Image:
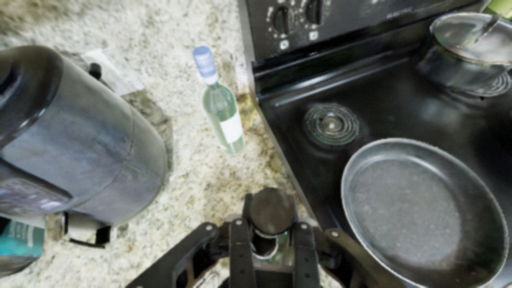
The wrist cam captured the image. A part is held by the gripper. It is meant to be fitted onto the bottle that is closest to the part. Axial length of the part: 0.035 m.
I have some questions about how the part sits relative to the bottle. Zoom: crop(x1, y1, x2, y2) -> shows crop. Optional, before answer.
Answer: crop(220, 180, 320, 280)
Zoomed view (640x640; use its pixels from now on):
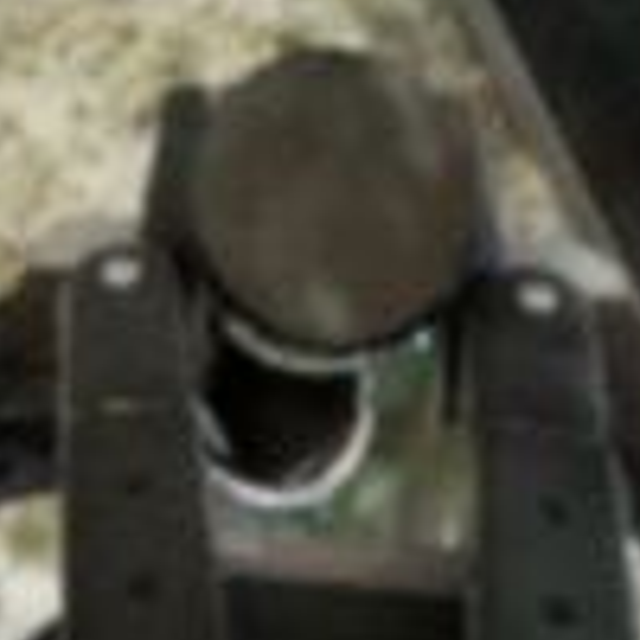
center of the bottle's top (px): (268, 381)
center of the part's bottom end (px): (316, 239)
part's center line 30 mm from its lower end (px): (330, 199)
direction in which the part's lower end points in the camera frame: [0.01, 0.47, 0.88]
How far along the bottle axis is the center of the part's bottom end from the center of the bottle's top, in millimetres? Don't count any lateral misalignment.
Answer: Can't tell exactly when looking along the axis: roughly 11 to 32 mm. A look from the side would help.
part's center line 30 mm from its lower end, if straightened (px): (314, 193)
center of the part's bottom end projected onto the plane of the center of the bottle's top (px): (317, 270)
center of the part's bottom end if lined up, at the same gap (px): (258, 366)
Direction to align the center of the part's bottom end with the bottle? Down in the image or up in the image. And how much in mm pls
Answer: down, 15 mm
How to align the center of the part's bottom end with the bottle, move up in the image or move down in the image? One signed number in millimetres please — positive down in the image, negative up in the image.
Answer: 15
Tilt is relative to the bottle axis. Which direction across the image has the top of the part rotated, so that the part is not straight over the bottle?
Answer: Right
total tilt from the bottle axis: 3.5°
